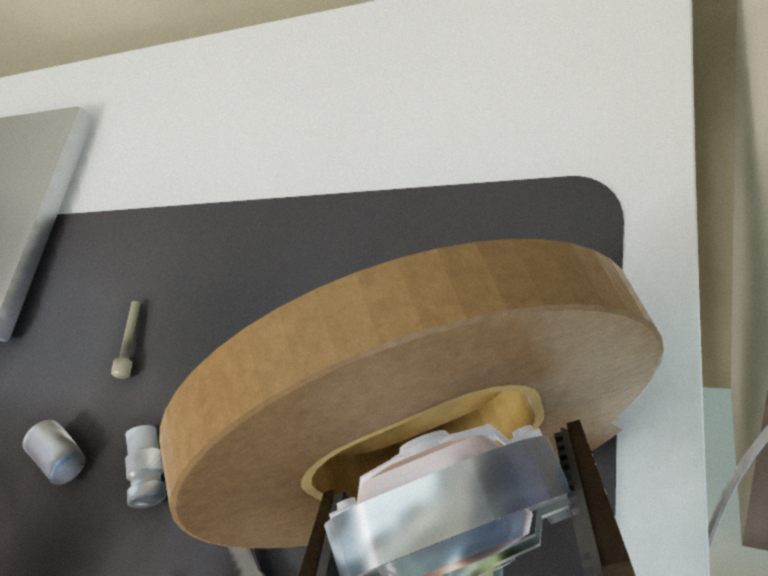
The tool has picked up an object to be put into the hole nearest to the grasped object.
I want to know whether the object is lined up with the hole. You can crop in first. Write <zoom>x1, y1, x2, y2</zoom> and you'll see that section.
<zoom>180, 146, 610, 576</zoom>
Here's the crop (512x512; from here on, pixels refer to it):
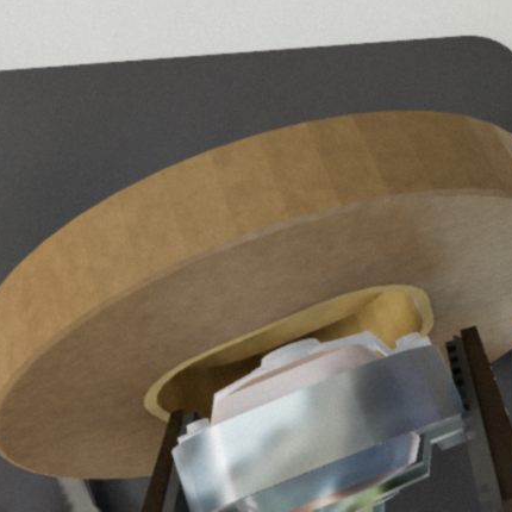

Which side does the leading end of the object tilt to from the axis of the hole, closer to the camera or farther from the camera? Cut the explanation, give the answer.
Closer

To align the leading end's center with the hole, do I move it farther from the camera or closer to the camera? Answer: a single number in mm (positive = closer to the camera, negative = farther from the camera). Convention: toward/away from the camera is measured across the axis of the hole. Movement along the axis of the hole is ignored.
-15.6

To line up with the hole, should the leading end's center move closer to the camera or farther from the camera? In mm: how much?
15.6 mm farther

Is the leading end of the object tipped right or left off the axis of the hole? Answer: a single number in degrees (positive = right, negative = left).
-1.1

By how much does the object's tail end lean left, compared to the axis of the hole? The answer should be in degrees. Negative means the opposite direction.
-1.1

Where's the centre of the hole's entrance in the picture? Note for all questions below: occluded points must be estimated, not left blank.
(294, 364)

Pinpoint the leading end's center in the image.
(289, 349)

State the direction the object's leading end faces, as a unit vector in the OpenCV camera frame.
[-0.34, -0.87, 0.36]

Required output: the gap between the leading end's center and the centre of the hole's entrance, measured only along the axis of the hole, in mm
1.6

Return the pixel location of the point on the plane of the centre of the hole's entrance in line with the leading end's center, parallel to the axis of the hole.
(286, 343)

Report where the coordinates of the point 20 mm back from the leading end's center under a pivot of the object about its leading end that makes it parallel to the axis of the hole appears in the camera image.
(320, 435)
